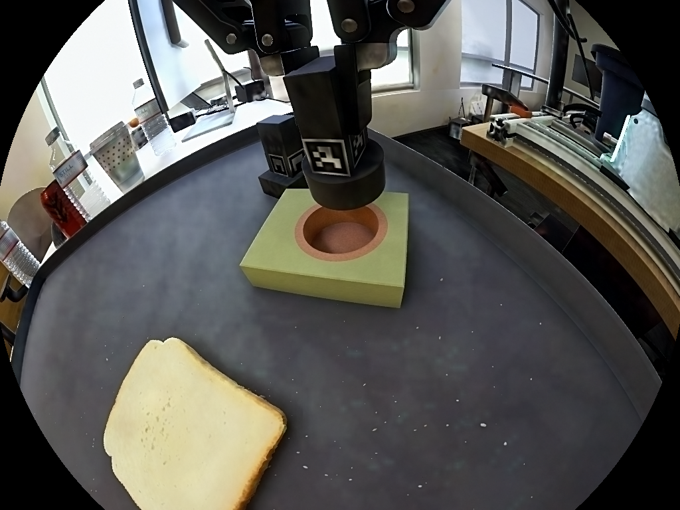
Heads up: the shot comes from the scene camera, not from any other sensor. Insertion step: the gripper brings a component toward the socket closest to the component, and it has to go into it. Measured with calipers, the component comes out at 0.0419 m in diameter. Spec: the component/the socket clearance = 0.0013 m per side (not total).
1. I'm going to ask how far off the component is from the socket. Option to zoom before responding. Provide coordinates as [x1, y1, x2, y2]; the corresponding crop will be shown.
[180, 60, 470, 350]
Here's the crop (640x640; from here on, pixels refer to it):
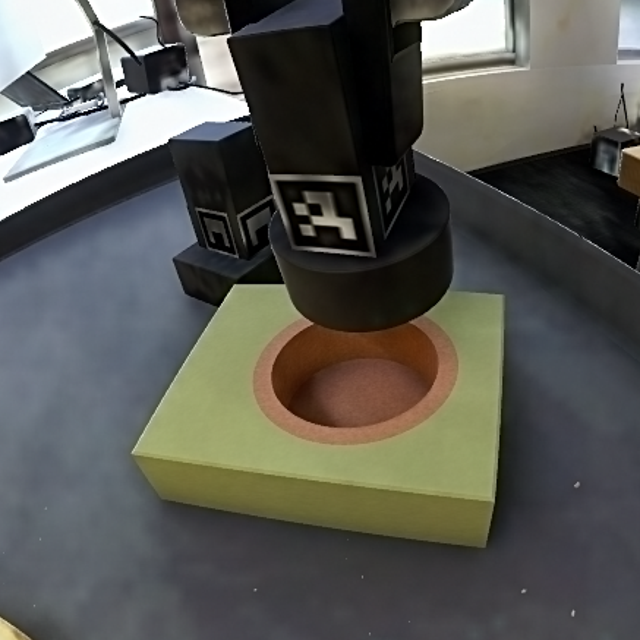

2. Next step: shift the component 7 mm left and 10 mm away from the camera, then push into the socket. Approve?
No. That move goes the wrong way. Swing the component's top 4° right and 8° away from the camera, pivoting on its bottom. Shift the component 7 mm left and 10 mm toward the camera. Then push it straight in.
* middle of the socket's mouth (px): (354, 363)
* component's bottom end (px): (369, 272)
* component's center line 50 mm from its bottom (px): (331, 86)
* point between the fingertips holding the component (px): (343, 143)
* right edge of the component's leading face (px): (452, 259)
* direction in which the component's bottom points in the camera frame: [0.17, 0.52, 0.84]
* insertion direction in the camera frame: [0.11, 0.65, 0.76]
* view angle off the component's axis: 50°
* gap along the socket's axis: 21 mm
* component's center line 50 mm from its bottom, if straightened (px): (345, 75)
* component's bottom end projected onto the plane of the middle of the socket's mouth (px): (376, 336)
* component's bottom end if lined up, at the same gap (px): (344, 297)
